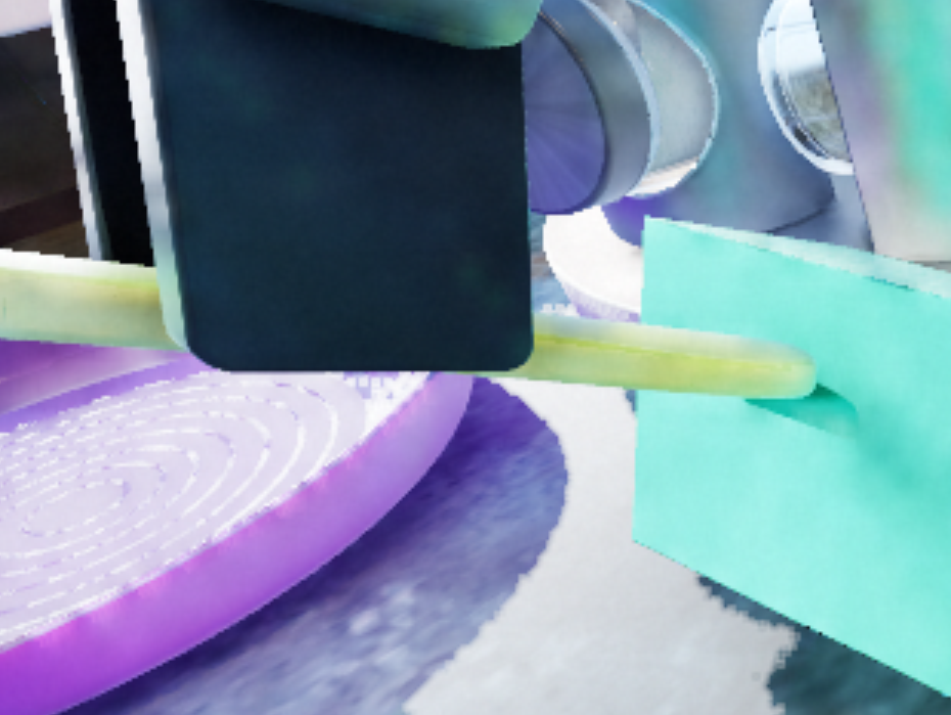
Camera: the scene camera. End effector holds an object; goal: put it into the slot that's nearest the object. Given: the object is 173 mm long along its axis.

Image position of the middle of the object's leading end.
(798, 365)

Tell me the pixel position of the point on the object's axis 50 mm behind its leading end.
(308, 322)

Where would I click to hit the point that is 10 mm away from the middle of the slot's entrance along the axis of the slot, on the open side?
(733, 400)

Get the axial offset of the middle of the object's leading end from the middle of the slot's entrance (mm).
3 mm

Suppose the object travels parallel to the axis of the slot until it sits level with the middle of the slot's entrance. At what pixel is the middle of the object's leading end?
(815, 365)

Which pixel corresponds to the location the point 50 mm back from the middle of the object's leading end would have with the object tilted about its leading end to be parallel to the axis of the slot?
(320, 361)

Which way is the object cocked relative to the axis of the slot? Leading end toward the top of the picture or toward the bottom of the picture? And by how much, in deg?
Down, 4 deg

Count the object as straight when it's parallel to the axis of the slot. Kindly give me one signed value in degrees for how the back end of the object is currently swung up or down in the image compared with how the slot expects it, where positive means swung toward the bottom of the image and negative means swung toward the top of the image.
-4°

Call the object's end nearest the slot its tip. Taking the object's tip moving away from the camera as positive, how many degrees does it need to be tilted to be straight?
2°

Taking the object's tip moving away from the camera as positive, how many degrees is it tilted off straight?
-2°

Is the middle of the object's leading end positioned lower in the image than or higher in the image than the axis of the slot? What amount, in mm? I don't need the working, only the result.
Higher, 4 mm

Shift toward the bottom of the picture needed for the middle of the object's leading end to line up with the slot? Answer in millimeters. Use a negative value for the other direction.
4

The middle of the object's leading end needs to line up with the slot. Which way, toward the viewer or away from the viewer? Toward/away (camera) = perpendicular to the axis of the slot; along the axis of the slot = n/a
Away
